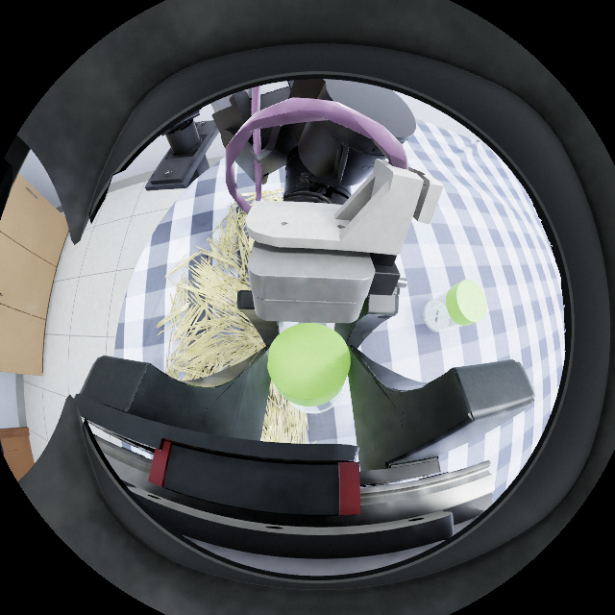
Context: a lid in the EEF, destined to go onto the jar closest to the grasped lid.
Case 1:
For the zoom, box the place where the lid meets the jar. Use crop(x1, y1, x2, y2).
crop(230, 290, 390, 450)
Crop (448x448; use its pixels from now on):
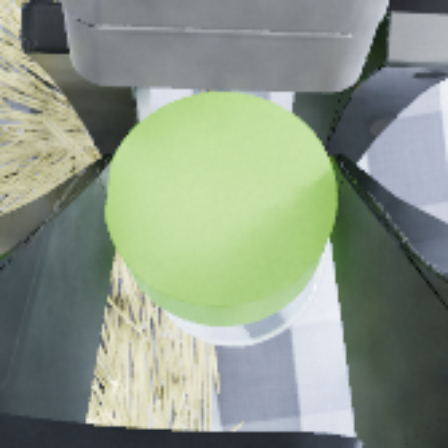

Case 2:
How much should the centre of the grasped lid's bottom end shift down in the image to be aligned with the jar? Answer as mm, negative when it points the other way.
9

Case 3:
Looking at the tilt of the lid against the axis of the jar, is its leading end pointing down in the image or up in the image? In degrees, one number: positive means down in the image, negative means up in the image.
20.8

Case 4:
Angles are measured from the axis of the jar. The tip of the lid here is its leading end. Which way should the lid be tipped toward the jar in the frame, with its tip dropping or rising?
rising

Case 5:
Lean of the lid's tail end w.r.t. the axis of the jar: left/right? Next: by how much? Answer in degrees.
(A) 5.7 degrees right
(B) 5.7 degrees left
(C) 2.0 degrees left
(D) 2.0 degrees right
B

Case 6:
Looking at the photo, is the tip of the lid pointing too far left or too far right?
It's pointing too far right.

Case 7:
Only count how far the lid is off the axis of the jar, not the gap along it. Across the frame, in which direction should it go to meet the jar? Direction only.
right
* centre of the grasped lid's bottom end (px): [222, 226]
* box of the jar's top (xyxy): [146, 170, 324, 347]
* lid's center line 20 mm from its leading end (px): [220, 193]
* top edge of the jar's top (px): [236, 169]
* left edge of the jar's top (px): [145, 259]
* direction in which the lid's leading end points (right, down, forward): [0.04, 0.58, 0.81]

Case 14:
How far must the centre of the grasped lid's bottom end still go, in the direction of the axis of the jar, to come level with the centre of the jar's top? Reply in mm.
Can't tell exactly when looking along the axis: probably 0 to 18 mm. A look from the side would help.
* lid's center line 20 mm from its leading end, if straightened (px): [230, 227]
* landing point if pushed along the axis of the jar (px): [219, 225]
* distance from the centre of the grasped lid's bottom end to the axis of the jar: 10 mm
